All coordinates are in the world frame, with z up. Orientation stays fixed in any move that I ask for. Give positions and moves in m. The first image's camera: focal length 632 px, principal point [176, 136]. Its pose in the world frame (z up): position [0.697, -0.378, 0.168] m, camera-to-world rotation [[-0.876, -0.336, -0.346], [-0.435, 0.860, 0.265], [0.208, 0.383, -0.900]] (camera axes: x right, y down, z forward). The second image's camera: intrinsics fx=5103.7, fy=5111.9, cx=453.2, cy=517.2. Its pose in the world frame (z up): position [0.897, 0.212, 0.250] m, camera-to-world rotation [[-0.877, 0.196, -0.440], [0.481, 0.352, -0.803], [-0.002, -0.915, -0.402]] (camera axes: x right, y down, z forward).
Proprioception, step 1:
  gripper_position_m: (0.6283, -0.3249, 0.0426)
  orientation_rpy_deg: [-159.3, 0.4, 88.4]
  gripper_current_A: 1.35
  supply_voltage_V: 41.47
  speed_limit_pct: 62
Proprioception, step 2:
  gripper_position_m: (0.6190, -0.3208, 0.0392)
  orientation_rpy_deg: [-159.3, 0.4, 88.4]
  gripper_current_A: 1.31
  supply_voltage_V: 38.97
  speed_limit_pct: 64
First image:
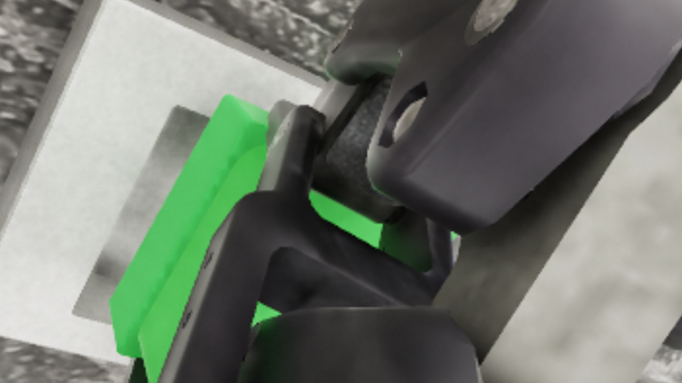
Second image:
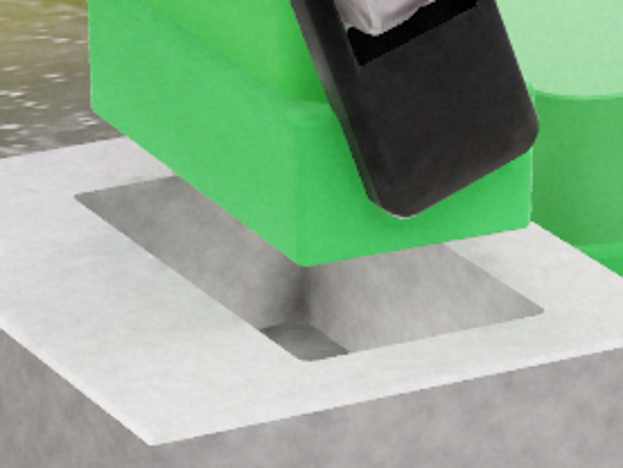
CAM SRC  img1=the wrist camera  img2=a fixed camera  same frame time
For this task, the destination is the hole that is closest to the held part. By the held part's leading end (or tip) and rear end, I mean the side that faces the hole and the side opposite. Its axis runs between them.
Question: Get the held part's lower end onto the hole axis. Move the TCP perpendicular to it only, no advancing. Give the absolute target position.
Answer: (0.6243, -0.3114, 0.0392)

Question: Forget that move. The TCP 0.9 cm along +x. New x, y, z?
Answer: (0.6280, -0.3208, 0.0392)

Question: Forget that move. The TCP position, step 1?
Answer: (0.6283, -0.3249, 0.0426)
